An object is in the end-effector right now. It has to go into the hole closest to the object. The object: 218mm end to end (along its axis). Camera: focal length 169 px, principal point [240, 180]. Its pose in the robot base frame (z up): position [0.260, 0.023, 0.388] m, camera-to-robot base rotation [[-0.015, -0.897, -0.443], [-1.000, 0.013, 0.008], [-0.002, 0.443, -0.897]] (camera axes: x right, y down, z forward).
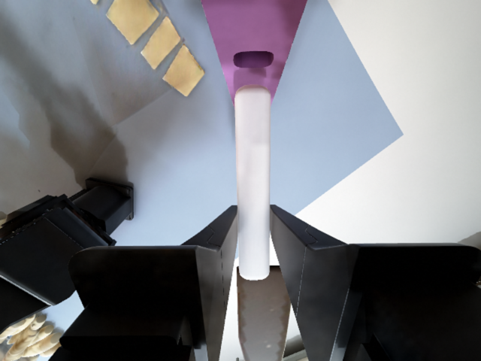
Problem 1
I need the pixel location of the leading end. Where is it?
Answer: [252, 85]
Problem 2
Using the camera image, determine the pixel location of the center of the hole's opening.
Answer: [253, 60]
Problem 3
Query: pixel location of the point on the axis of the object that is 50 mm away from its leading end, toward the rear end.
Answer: [253, 175]
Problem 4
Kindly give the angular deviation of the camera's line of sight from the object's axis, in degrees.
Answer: 70°
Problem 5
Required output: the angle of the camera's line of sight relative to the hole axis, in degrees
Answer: 61°
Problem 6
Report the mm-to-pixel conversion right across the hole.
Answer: 1.9
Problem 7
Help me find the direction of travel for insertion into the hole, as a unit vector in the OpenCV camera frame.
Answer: [-0.01, -0.99, -0.10]
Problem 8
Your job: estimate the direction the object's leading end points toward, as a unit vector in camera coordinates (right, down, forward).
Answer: [-0.02, -0.99, -0.16]
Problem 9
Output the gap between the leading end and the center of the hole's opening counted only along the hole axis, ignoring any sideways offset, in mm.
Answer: 10.9 mm
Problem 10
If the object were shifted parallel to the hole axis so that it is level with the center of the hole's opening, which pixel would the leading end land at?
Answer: [252, 64]
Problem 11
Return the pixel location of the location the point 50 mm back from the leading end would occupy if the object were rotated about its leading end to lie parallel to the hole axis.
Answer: [252, 175]
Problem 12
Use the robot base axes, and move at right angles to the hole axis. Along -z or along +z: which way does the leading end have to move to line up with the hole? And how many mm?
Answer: +z, 3.6 mm
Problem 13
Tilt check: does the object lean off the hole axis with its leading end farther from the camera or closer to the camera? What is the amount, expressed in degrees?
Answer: closer, 3°
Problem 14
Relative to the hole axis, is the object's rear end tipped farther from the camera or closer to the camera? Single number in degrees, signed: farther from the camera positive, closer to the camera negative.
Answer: 3
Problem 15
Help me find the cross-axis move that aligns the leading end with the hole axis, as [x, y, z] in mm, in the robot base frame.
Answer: [1.3, -0.3, 3.6]
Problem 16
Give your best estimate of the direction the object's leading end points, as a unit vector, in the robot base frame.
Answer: [0.96, 0.00, -0.30]
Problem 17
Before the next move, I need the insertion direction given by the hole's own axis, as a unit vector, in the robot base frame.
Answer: [0.94, 0.00, -0.35]
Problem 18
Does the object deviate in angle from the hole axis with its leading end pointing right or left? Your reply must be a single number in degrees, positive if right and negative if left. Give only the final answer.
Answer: 0
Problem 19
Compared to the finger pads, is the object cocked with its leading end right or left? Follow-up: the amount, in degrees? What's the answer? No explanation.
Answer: 0°
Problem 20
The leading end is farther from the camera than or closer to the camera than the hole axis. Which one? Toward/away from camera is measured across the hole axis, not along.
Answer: farther
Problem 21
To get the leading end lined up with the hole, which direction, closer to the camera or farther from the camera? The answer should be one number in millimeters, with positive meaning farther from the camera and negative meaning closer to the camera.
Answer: -3.8
